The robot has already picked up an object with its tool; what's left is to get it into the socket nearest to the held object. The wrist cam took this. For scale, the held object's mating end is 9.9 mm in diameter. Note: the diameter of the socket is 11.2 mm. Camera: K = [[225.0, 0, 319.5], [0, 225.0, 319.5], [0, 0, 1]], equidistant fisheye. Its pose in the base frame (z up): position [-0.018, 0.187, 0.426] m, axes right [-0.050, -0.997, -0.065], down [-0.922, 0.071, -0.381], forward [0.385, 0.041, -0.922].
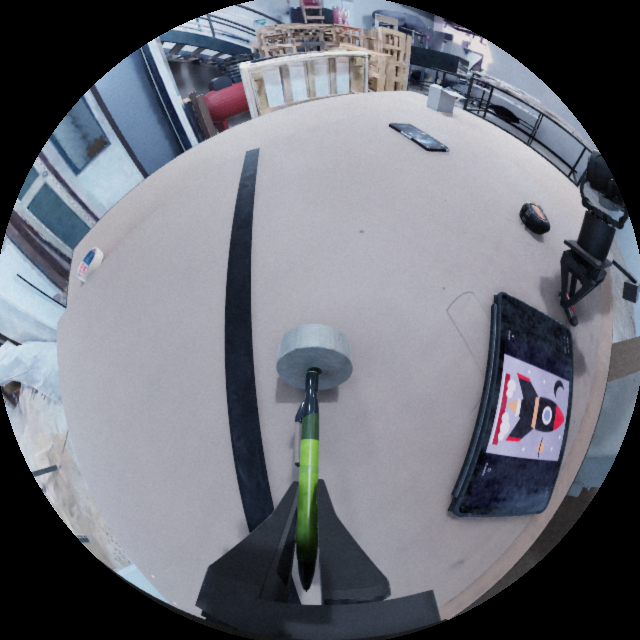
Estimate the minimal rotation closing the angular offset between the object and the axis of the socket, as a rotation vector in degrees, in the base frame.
[0, 1, 0]
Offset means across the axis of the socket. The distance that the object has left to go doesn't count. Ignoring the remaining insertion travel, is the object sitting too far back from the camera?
Yes.
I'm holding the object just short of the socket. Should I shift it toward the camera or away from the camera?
I should shift it toward the camera.
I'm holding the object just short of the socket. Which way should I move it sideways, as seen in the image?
Right.
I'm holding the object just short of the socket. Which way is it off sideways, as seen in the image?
Left.
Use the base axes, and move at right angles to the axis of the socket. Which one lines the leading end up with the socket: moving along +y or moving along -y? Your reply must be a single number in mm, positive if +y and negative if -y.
-1.8
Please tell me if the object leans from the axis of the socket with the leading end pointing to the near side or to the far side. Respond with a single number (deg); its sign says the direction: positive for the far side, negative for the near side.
-1.2
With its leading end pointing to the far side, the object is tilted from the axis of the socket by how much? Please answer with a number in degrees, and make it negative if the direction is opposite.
-1.2
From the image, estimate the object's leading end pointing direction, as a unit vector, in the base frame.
[0.91, -0.03, -0.40]
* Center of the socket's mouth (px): (314, 371)
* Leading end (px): (312, 373)
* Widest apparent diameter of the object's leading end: 11 px
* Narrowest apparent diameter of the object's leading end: 6 px
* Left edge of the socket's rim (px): (306, 371)
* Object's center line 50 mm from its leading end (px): (309, 438)
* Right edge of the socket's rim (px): (322, 371)
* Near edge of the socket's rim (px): (314, 367)
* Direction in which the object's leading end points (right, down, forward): [0.01, -0.69, 0.72]
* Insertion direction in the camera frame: [0.01, -0.68, 0.74]
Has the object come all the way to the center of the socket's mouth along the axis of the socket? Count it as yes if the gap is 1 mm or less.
Yes
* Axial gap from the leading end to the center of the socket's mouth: 0.1 mm
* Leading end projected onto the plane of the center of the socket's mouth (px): (312, 372)
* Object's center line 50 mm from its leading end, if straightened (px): (309, 437)
